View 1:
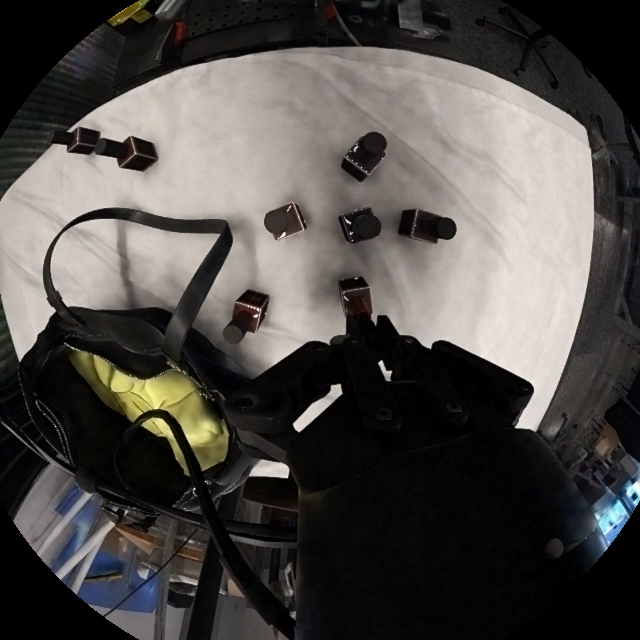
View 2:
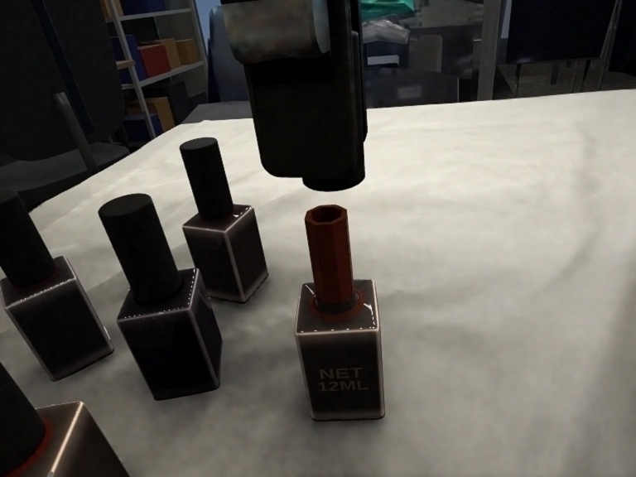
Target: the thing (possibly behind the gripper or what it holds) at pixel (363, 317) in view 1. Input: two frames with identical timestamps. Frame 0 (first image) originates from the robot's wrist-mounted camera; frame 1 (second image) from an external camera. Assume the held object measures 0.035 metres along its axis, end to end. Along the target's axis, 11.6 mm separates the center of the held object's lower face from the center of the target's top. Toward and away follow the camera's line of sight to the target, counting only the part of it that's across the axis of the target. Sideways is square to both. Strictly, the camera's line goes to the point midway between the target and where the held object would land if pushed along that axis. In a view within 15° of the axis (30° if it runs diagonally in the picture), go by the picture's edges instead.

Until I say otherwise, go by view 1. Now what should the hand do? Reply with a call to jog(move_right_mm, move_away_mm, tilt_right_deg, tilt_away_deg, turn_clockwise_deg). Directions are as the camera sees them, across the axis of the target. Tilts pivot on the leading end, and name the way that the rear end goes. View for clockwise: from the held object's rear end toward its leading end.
jog(2.6, -2.9, 0, -1, 0)
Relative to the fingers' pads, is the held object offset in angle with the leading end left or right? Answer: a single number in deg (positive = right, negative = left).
+1
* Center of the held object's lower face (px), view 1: [364, 328]
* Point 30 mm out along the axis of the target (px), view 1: [370, 334]
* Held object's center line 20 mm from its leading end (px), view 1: [368, 341]
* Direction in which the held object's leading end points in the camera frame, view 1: [0.01, -0.39, 0.92]
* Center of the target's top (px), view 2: [325, 214]
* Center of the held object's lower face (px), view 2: [333, 178]
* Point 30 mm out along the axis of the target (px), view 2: [313, 109]
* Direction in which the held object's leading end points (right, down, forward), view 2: [0.10, 0.85, 0.52]
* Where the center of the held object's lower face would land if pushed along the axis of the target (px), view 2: [337, 216]
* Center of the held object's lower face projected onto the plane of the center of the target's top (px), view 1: [361, 322]
